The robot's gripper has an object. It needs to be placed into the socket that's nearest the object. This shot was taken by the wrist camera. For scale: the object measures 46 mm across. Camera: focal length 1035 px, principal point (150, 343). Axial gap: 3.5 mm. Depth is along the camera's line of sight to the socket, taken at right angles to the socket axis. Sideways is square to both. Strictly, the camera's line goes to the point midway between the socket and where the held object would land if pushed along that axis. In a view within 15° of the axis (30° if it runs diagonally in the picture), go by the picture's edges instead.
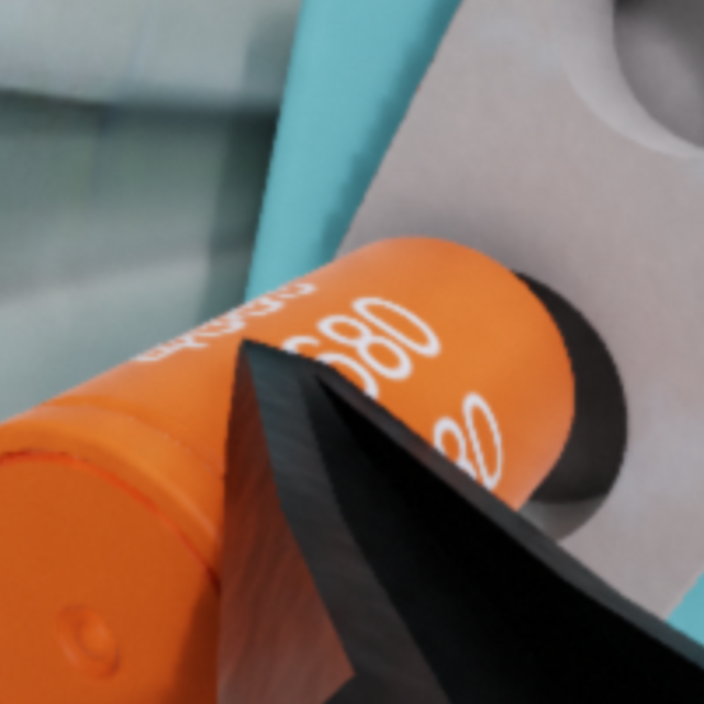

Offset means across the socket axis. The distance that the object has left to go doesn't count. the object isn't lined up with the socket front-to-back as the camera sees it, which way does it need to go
forward, toward the camera
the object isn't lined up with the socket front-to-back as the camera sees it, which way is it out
back, away from the camera
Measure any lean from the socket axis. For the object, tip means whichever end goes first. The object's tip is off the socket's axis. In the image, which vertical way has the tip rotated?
Up
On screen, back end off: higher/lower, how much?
Lower, 8°
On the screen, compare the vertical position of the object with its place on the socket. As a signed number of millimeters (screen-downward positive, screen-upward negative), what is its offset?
-7.7 mm
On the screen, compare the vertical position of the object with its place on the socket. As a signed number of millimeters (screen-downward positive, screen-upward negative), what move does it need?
+7.7 mm
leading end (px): (425, 377)
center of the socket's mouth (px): (469, 412)
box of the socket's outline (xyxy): [337, 263, 627, 556]
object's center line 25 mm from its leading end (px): (354, 433)
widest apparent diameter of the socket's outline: 305 px
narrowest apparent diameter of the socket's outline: 275 px
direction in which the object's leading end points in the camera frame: [0.60, -0.29, 0.75]
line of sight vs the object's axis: 30°
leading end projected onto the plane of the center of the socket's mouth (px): (434, 374)
